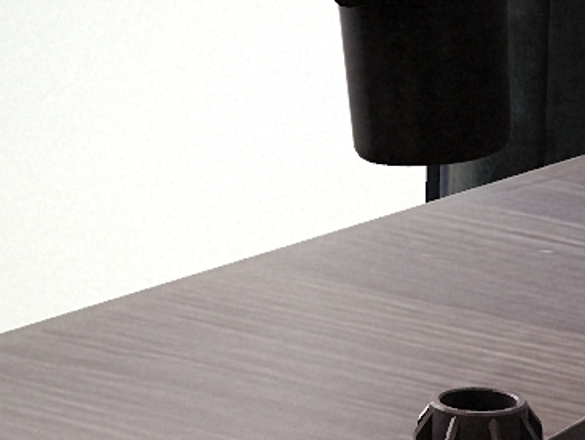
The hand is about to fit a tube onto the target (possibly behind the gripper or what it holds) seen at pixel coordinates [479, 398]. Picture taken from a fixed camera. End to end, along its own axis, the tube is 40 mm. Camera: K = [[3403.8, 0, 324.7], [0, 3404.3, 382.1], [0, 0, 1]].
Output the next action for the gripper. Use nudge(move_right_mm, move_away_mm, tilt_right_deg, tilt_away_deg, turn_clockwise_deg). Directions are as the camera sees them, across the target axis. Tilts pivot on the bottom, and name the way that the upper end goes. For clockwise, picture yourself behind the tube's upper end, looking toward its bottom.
nudge(7.6, -3.6, 5, -2, 0)
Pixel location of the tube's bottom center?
(433, 151)
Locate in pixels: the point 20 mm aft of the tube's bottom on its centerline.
(423, 13)
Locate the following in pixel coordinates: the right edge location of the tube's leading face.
(512, 146)
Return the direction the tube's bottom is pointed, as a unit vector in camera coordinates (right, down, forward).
[0.07, 0.96, 0.26]
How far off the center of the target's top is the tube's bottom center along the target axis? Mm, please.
35.7 mm
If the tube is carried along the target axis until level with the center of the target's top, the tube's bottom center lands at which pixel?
(427, 390)
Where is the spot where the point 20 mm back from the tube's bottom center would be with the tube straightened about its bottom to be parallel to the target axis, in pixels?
(436, 13)
